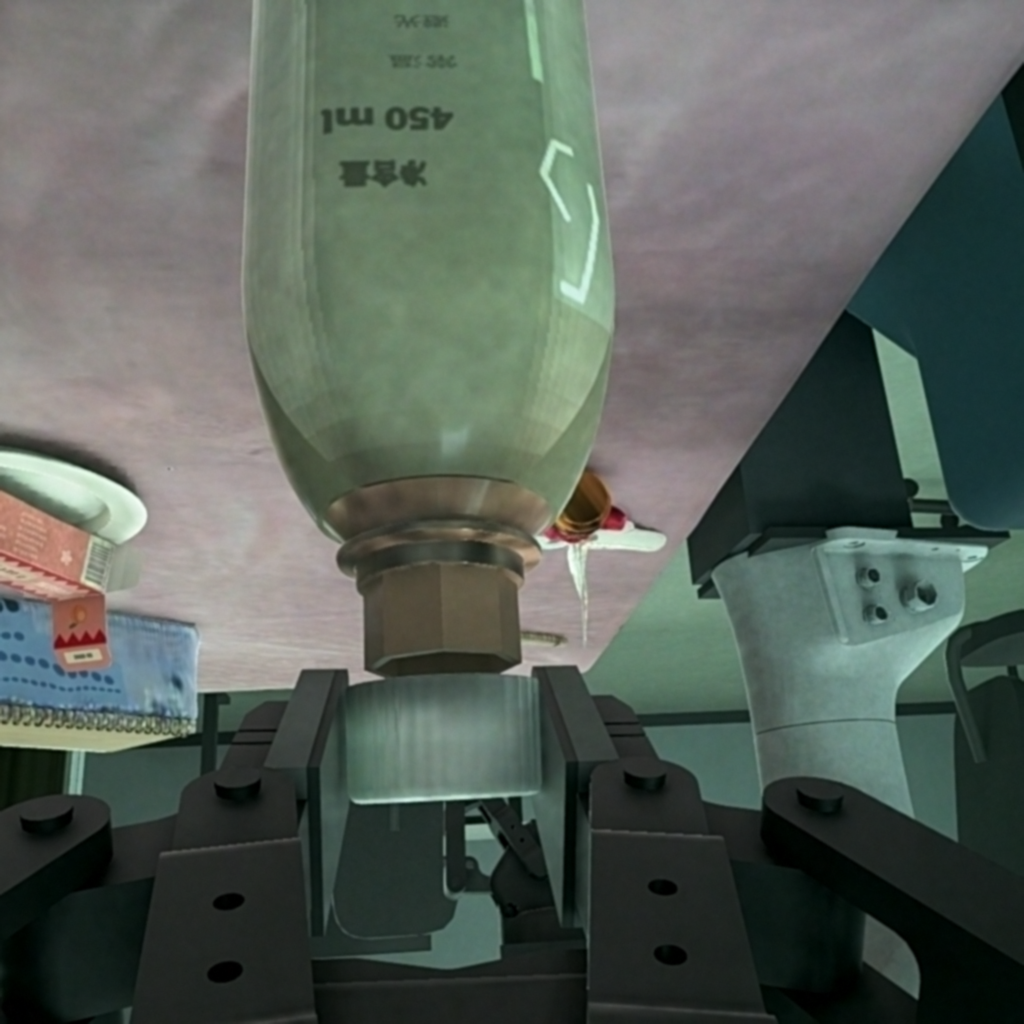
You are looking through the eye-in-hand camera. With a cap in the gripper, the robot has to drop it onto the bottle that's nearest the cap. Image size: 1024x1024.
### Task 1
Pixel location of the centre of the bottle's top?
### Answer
[443, 666]
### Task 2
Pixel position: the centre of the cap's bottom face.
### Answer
[443, 684]
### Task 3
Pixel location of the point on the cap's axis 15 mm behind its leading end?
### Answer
[446, 789]
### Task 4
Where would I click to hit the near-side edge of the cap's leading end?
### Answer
[442, 673]
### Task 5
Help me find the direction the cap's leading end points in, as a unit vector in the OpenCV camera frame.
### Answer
[-0.05, -0.96, 0.26]
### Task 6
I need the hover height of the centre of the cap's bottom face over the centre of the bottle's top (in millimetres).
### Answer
3 mm
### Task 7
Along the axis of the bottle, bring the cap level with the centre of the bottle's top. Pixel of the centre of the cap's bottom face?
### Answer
[442, 666]
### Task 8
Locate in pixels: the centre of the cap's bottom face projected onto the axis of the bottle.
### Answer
[444, 684]
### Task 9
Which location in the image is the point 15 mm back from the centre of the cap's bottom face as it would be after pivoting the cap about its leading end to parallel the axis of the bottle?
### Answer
[446, 788]
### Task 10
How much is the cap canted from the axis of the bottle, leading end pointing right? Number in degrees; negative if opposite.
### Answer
0
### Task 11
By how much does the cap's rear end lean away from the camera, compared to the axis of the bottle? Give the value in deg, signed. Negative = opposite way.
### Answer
5
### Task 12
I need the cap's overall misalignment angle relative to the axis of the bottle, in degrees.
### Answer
5°
